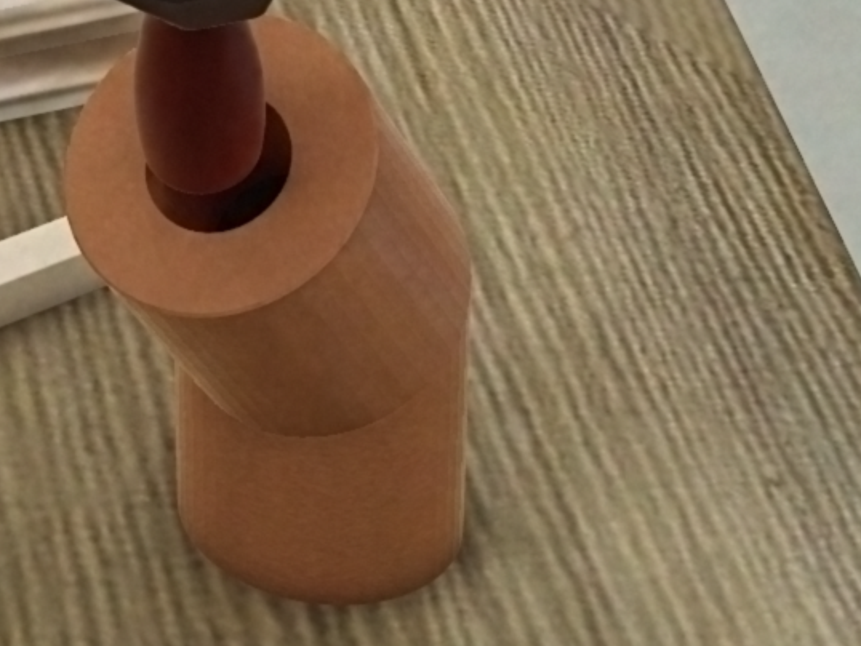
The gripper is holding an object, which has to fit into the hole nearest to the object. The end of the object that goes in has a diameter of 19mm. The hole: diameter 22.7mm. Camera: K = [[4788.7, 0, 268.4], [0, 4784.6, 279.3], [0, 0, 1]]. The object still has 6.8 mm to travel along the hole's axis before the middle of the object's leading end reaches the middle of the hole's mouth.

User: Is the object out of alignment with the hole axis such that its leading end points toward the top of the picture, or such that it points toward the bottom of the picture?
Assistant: down
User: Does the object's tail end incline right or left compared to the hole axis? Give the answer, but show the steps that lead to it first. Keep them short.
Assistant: Leading end at (202, 143)
20 mm back along its center line: (198, 74)
If it were straight, that would be at (159, 90)
The difference has a component of 37.4 px right
At about 6.74 px/mm, that's 37.4 / 6.74 = 5.5 mm
Its tail end leans asin(5.5 / 20) = 16° that way, so its leading end points left
Final answer: right
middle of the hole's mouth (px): (218, 161)
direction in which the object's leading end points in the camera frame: [0.01, 0.46, 0.89]
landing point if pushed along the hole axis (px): (215, 161)
